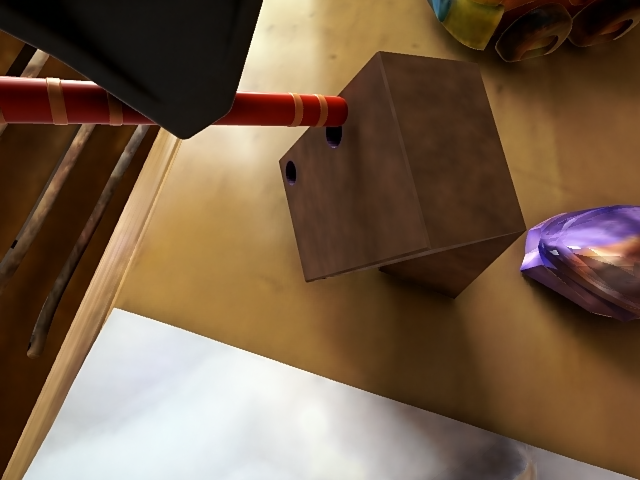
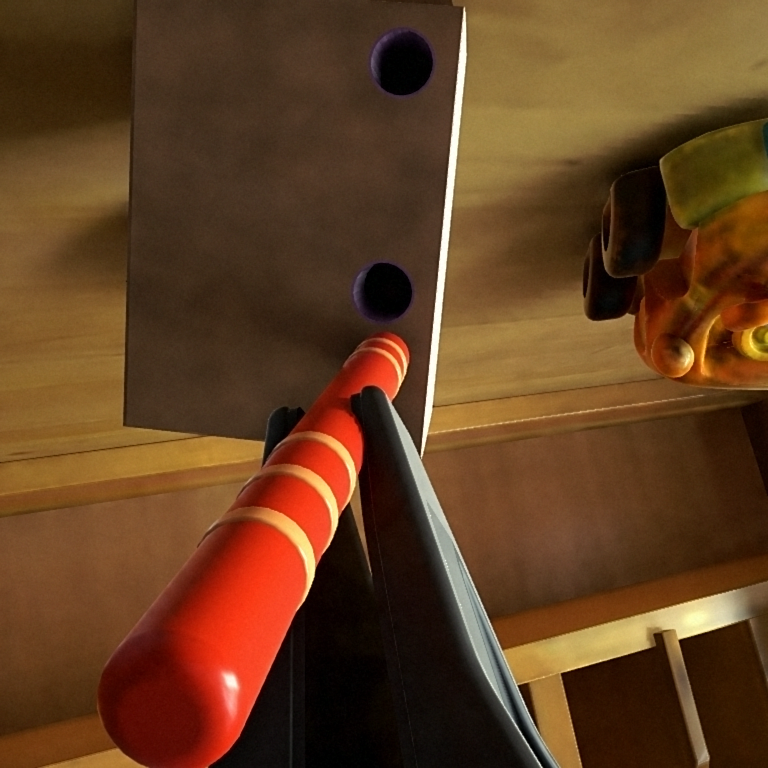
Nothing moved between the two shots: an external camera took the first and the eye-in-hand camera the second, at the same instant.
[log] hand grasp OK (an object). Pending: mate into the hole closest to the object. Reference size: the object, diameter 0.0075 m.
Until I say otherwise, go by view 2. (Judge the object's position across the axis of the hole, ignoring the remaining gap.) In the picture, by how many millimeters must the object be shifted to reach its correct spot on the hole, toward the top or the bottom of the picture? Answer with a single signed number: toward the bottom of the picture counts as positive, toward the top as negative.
-8.8 mm
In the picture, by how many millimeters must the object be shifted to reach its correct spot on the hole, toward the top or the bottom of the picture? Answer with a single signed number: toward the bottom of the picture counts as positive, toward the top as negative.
-8.8 mm
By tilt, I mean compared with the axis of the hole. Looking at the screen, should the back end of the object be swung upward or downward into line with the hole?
upward
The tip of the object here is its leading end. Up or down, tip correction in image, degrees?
Down 3°
